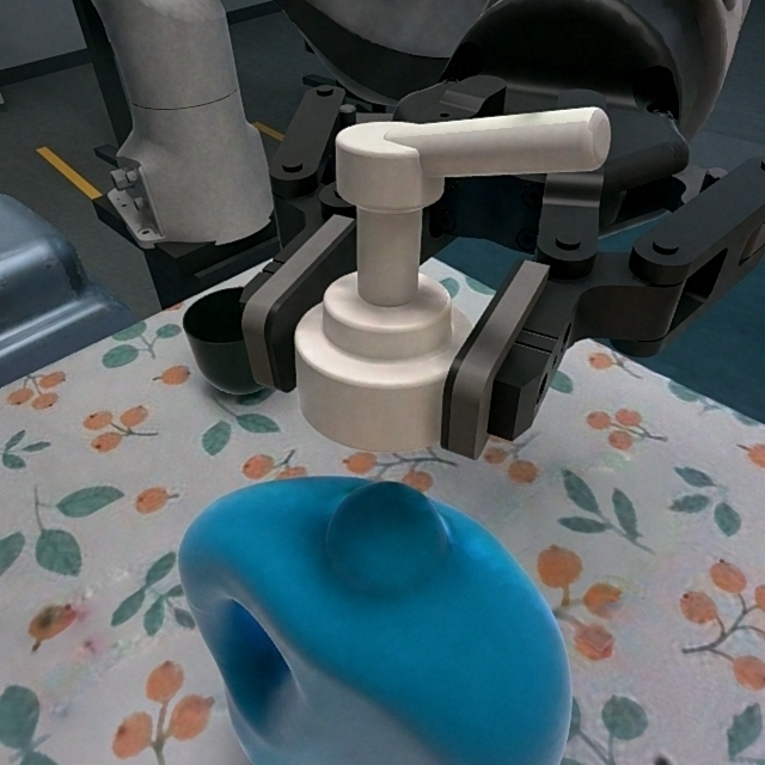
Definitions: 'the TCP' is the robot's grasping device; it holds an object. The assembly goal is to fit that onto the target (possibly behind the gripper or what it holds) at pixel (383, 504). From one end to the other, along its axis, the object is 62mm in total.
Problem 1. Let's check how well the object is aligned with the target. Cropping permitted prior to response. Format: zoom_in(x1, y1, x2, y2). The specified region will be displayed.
zoom_in(180, 180, 580, 580)
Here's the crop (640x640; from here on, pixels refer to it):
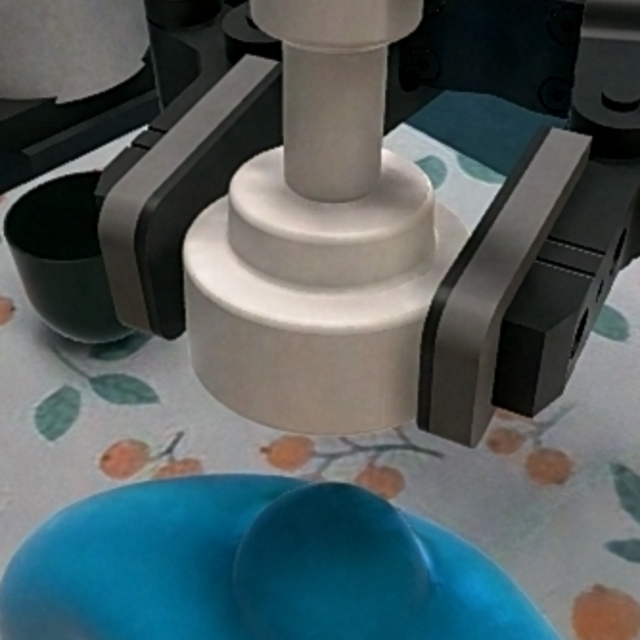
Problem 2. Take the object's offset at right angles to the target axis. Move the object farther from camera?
No
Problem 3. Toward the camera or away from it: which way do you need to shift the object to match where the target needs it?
Toward
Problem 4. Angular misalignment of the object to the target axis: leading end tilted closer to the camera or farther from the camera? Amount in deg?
Closer, 6 degrees
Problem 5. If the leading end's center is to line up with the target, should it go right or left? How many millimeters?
Left, 1.9 mm
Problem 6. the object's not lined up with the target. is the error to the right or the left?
to the right
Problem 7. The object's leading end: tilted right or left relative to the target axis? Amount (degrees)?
Left, 4 degrees
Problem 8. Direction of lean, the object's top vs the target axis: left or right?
Right
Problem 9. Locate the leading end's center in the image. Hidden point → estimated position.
(327, 347)
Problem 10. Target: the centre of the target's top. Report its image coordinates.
(325, 519)
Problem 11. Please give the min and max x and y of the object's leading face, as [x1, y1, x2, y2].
[189, 271, 467, 441]
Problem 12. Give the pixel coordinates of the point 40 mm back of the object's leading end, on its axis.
(334, 52)
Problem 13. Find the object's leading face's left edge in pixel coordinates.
(188, 349)
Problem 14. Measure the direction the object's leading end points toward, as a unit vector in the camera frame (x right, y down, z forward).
[-0.01, 0.81, 0.59]
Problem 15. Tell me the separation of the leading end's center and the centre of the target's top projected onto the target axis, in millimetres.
31.4 mm
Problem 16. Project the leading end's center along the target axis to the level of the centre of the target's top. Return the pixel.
(337, 499)
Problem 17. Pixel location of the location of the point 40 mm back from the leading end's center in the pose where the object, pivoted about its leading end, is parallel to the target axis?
(311, 69)
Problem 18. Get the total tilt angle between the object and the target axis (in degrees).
7 degrees
